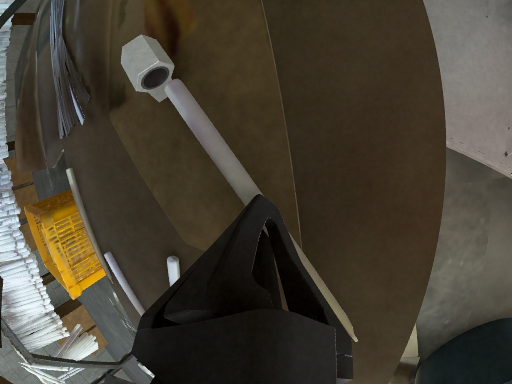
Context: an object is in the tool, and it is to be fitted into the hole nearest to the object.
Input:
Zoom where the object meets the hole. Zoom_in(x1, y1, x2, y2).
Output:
zoom_in(130, 40, 240, 150)
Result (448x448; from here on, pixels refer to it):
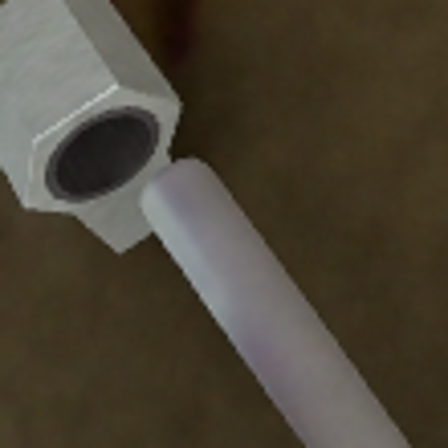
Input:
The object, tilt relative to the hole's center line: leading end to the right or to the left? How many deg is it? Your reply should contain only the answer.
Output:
Left, 1 deg
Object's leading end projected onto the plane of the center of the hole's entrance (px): [129, 119]
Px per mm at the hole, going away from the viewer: 3.6
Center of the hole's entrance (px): [103, 155]
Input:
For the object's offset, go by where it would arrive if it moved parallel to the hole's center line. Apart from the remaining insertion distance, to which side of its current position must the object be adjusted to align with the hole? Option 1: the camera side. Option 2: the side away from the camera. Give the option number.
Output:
2
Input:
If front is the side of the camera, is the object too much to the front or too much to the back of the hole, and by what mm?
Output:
Too much to the front, 4.3 mm.
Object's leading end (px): [170, 181]
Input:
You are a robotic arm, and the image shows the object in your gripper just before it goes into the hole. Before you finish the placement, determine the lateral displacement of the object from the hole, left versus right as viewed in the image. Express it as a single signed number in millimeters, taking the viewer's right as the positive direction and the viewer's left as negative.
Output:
+6.4 mm
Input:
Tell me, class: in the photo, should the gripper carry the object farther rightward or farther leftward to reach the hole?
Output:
It should carry it farther leftward.
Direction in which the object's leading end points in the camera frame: [-0.58, -0.81, 0.01]
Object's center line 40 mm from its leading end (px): [313, 383]
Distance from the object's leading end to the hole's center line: 7.7 mm
